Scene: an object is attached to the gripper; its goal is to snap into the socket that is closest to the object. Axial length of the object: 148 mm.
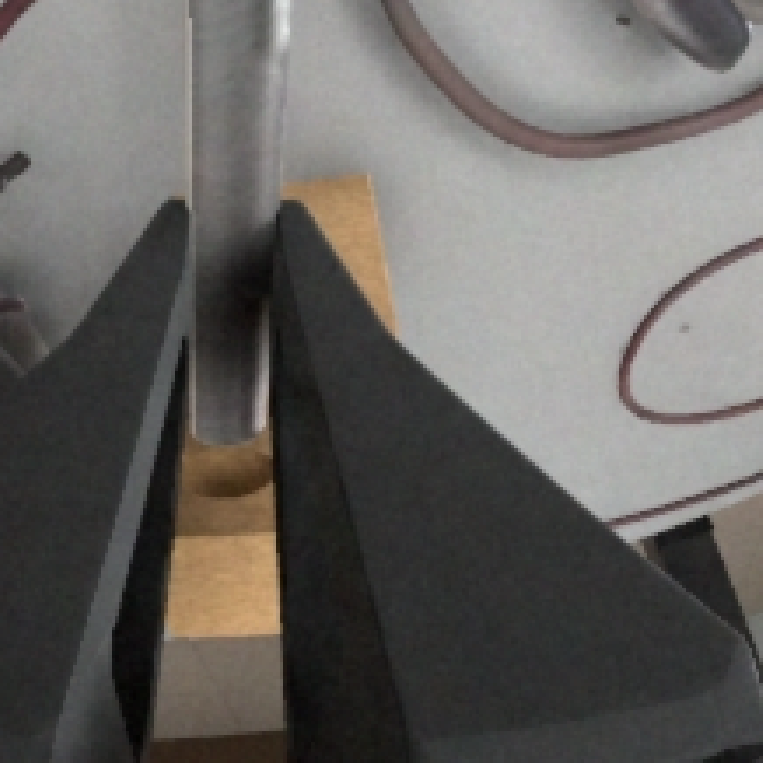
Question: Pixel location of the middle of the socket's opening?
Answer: [226, 472]
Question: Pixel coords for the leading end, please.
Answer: [225, 436]
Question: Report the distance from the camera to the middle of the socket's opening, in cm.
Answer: 14.5 cm
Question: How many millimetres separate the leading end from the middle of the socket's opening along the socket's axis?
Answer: 7 mm
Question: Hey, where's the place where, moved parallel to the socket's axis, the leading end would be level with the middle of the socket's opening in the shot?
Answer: [231, 461]
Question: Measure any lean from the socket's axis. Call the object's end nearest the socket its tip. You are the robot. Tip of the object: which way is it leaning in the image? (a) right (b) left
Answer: b
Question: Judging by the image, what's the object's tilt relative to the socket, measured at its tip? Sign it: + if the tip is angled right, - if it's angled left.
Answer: -7°
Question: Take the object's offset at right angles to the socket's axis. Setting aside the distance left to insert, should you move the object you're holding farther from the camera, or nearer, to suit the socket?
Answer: Nearer
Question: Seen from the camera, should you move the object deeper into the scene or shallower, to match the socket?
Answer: Shallower
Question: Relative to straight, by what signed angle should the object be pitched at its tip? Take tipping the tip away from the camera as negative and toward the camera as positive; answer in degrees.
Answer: +7°
